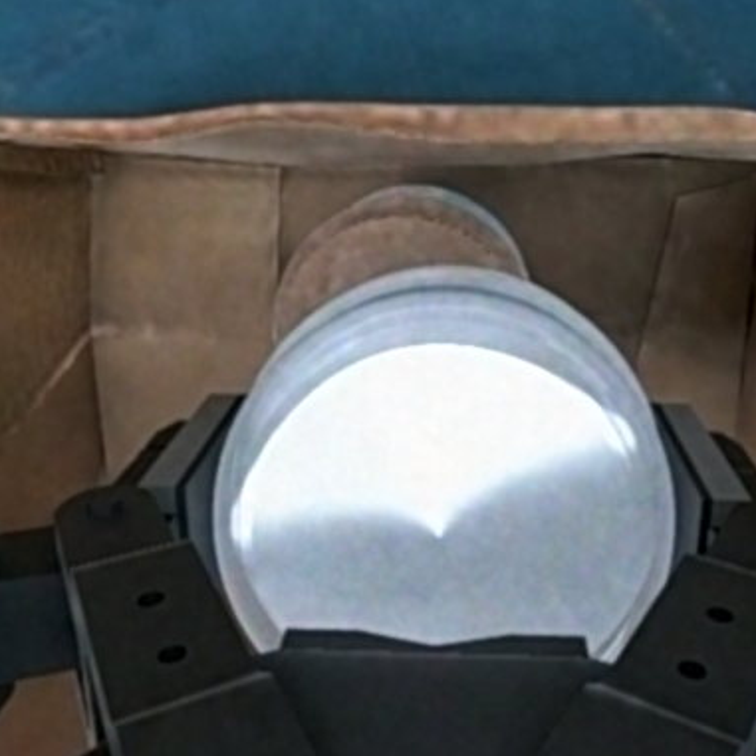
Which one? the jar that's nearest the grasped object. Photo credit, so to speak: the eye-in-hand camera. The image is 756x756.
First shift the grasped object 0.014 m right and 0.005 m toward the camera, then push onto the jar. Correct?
Not yet. That move goes the wrong way. Swing the grasped object's rear end 7 degrees away from the camera, pivoting on its leading end. Shift the grasped object 0.014 m left and 0.005 m toward the camera. Then push it straight on.
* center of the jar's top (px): [400, 344]
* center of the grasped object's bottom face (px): [448, 463]
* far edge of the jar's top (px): [378, 461]
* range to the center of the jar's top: 21.0 cm
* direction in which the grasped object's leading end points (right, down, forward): [0.03, -0.09, 0.99]
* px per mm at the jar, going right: 4.1

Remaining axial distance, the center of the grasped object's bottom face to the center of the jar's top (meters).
Can't tell exactly when looking along the axis: probably 0.048 to 0.070 m. A side view would settle it.
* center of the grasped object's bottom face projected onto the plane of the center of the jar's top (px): [455, 374]
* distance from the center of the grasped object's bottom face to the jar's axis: 0.015 m
